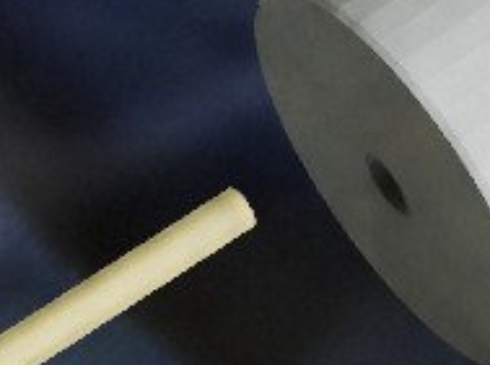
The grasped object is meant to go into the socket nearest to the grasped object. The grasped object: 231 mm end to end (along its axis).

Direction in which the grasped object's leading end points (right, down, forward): [0.82, -0.54, 0.20]
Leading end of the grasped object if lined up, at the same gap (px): (270, 264)
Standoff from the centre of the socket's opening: 12.6 mm
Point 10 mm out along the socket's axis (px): (295, 248)
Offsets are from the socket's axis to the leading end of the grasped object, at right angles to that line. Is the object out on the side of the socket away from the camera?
No
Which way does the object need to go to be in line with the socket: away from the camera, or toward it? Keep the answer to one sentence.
It needs to go away from the camera.
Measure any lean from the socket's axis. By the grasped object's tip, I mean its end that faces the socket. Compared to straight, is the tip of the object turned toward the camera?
No
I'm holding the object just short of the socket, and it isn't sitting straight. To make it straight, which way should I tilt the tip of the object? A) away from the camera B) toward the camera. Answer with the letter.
B
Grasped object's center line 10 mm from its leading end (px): (147, 269)
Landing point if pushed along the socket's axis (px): (361, 126)
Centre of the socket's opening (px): (387, 185)
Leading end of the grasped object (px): (242, 206)
